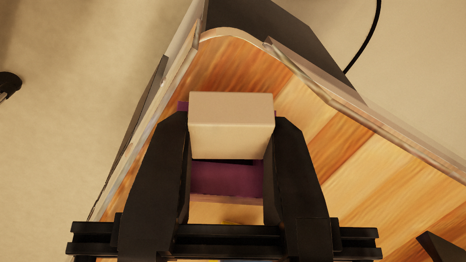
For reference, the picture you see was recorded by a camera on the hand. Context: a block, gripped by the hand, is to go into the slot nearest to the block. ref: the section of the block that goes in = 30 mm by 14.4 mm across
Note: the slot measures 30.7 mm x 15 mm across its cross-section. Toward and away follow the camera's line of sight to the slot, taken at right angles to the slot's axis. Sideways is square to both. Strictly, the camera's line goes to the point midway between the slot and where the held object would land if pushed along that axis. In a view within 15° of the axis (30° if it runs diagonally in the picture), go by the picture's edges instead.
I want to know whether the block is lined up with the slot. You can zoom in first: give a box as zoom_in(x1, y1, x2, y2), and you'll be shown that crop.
zoom_in(170, 80, 290, 200)
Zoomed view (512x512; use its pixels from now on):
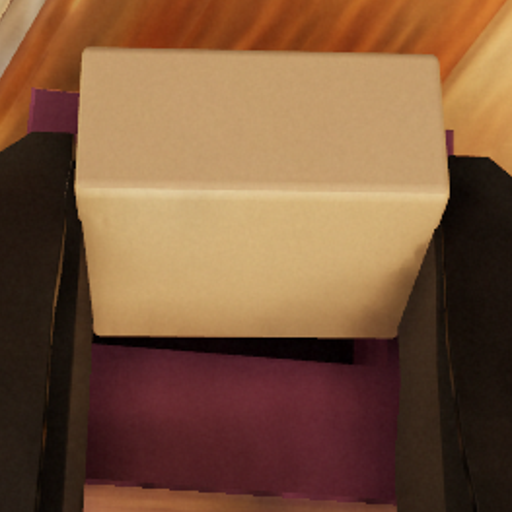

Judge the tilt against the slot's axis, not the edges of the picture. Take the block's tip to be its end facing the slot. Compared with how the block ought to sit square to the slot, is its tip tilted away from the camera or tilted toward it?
Toward it

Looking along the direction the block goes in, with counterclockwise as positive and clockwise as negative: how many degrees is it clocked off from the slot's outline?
3°

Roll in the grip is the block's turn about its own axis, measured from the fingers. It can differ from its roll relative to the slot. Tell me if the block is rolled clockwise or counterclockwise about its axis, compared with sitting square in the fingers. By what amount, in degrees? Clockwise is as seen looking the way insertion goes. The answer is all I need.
1° counterclockwise

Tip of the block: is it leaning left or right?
Right.

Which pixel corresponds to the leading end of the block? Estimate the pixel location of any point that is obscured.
(245, 275)

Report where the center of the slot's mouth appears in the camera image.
(241, 284)

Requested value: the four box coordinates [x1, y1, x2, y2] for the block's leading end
[93, 210, 397, 341]

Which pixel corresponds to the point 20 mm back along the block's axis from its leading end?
(256, 182)

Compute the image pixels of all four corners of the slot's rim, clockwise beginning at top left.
(98, 203), (389, 229), (387, 367), (85, 343)

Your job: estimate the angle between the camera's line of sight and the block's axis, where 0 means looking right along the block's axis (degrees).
24

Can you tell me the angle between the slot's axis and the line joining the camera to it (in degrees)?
19

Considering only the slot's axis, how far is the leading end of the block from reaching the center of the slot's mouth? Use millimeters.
3 mm

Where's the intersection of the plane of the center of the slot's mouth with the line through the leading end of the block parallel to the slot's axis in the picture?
(242, 283)

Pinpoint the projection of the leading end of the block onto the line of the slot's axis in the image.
(245, 276)
